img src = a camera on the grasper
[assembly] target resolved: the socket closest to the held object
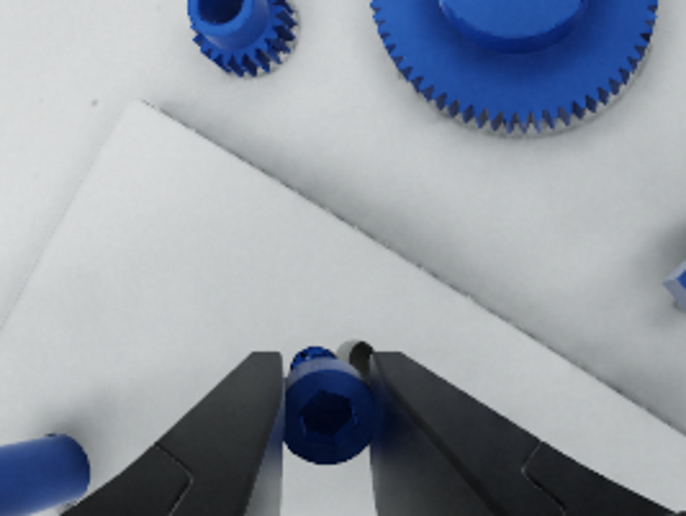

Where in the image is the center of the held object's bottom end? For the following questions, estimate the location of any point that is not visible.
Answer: x=314, y=370

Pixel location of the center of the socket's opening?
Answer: x=355, y=362

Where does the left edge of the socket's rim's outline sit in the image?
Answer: x=333, y=362

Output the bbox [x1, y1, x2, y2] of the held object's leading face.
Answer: [289, 345, 340, 395]

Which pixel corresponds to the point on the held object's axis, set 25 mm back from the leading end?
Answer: x=326, y=410

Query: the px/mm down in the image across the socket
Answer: 5.0

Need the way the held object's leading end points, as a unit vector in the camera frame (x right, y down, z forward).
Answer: [0.03, -0.06, 1.00]

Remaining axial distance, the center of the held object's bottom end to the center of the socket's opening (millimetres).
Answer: Hard to tell from nearly end-on: probably 26 to 43 mm. A side view would help.

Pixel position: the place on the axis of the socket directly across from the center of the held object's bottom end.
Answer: x=312, y=370

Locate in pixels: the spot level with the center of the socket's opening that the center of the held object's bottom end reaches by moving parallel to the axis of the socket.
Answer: x=357, y=362

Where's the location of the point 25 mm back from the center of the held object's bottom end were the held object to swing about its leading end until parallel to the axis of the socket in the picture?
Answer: x=265, y=379

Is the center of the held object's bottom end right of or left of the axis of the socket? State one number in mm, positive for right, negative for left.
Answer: 0

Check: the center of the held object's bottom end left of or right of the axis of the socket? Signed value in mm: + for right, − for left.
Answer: 0

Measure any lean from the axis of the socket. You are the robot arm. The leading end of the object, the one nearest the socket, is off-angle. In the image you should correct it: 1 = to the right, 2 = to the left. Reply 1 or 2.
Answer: 1

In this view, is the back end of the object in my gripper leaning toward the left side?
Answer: No

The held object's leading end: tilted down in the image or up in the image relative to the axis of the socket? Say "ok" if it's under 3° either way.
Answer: up

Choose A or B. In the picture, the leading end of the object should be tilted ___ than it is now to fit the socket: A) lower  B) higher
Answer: A

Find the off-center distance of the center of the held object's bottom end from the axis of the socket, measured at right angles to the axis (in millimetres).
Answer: 0 mm
